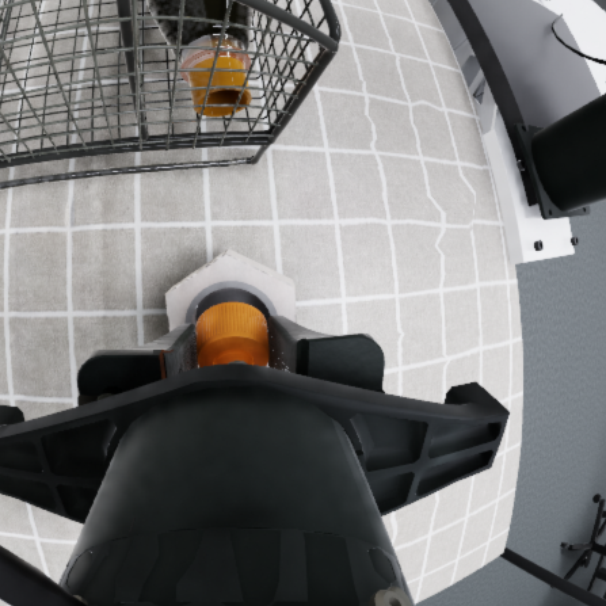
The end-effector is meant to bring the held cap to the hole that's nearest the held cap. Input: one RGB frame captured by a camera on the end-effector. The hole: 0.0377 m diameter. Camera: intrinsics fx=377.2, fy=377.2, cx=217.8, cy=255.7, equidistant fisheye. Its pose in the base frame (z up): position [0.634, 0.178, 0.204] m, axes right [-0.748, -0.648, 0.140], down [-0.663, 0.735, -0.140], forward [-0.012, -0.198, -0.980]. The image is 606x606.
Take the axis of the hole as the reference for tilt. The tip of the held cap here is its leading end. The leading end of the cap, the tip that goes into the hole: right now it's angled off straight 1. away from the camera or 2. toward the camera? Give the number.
2
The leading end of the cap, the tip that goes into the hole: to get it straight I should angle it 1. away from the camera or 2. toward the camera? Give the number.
1
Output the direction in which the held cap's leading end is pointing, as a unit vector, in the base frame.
[0.36, -0.54, -0.76]
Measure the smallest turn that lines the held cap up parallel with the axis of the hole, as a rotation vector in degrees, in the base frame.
[13, 19, -8]
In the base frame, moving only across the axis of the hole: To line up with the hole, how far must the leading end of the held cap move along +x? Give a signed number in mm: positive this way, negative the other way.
-1
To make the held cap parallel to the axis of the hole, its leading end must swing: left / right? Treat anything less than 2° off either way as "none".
Right
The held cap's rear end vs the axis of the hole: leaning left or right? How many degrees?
12° right
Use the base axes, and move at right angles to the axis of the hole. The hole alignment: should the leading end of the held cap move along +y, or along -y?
+y
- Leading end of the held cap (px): [231, 328]
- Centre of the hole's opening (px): [231, 327]
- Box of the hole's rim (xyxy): [191, 287, 272, 363]
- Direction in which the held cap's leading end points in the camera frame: [-0.02, -0.53, 0.85]
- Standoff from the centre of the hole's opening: 7 mm
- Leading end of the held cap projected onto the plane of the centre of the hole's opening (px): [232, 323]
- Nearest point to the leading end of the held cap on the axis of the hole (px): [230, 332]
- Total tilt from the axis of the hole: 24°
